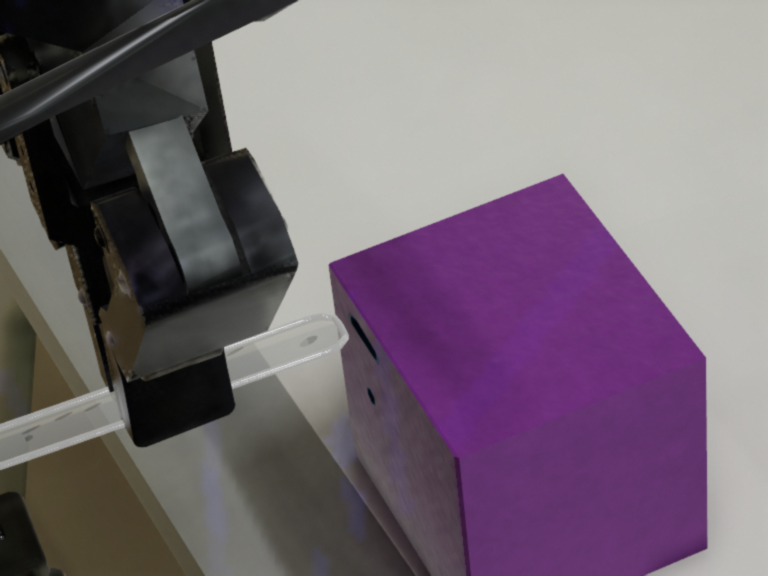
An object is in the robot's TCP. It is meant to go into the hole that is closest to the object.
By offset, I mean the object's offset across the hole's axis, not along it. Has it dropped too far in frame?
No

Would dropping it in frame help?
Yes
